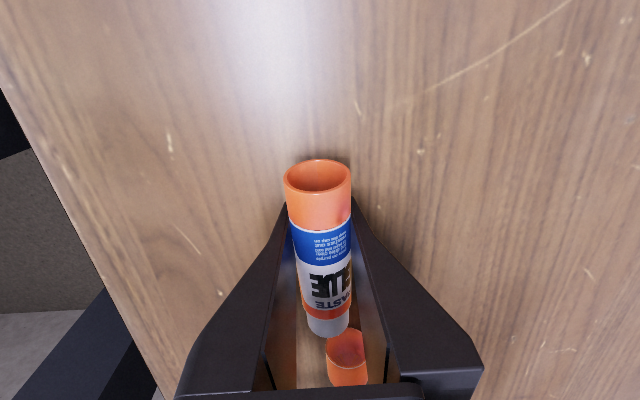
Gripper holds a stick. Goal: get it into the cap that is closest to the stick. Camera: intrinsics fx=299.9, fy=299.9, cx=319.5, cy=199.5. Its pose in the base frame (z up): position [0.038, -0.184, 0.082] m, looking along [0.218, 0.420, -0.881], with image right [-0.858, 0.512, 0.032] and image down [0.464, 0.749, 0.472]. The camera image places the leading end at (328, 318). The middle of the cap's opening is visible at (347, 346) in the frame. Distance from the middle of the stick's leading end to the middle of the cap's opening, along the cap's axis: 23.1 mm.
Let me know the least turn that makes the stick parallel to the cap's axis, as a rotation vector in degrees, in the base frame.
[7, -3, 0]
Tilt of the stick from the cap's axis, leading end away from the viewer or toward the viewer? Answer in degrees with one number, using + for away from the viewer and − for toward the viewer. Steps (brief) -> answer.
Leading end at (328, 318)
50 mm back along its center line: (323, 257)
If it were straight, that would be at (323, 248)
The difference has a component of 8.5 px toward the viewer
At about 1.28 px/mm, that's 8.5 / 1.28 = 6.6 mm
Its tail end leans asin(6.6 / 50) = 8° that way, so its leading end points away from the viewer
=> +8
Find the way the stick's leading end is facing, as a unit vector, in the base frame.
[0.45, 0.88, -0.13]
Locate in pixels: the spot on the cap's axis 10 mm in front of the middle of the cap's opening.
(347, 335)
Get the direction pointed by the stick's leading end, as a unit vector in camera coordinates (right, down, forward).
[0.06, 0.81, 0.58]
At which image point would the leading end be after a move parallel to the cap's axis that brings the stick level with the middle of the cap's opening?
(330, 344)
